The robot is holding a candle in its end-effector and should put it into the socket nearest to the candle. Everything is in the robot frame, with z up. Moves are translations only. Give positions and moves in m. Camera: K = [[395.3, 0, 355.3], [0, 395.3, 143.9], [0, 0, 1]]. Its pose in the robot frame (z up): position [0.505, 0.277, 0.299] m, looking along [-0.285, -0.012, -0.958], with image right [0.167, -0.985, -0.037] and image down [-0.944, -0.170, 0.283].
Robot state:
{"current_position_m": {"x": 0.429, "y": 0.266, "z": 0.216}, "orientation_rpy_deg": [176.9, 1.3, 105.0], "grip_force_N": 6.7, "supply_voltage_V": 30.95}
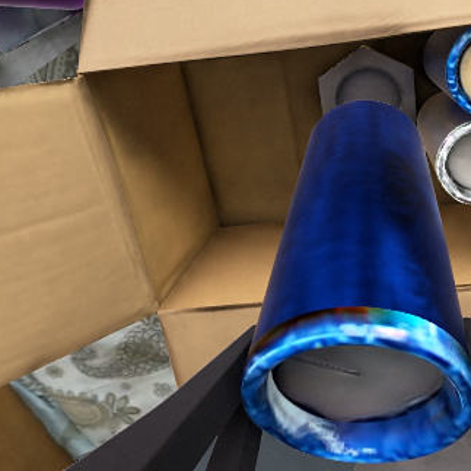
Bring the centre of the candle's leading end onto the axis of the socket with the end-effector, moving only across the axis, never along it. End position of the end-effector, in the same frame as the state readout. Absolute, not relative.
{"x": 0.428, "y": 0.266, "z": 0.216}
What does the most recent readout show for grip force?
6.7 N
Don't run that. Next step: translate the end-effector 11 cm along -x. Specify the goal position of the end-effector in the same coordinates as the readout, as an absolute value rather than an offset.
{"x": 0.319, "y": 0.266, "z": 0.216}
